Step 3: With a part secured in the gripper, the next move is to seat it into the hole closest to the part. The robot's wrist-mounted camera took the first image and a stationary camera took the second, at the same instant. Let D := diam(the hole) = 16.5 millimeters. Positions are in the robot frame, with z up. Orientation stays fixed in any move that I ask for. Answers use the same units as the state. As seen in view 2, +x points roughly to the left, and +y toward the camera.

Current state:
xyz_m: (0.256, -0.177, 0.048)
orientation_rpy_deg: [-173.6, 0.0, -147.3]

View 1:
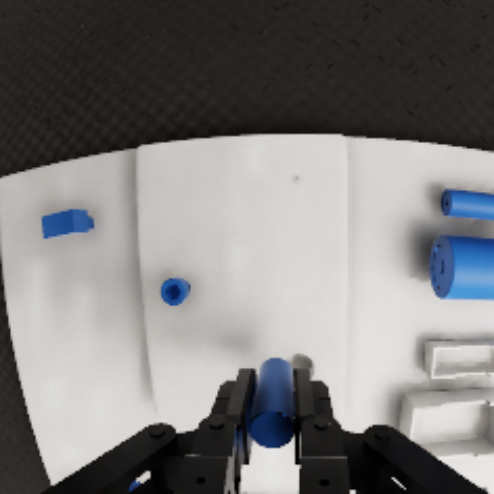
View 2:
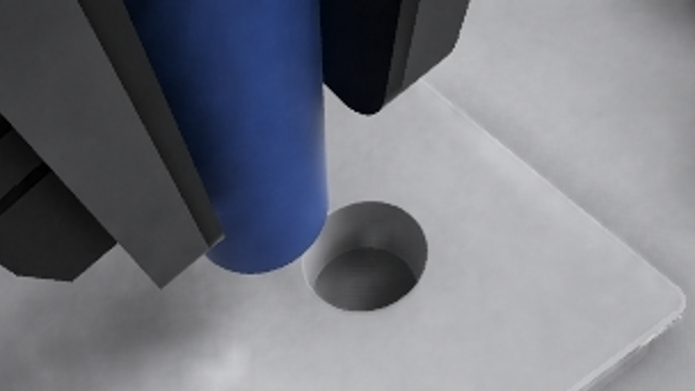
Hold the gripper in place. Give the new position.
(0.256, -0.177, 0.048)

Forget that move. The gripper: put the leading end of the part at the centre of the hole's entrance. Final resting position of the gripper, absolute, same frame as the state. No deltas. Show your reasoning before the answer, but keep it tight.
Now at (0.256, -0.177, 0.048)
Move by (-0.012, -0.001, -0.018)
x: 0.256 - 0.012 = 0.244
y: -0.177 - 0.001 = -0.178
z: 0.048 - 0.018 = 0.030
So: (0.244, -0.178, 0.030)
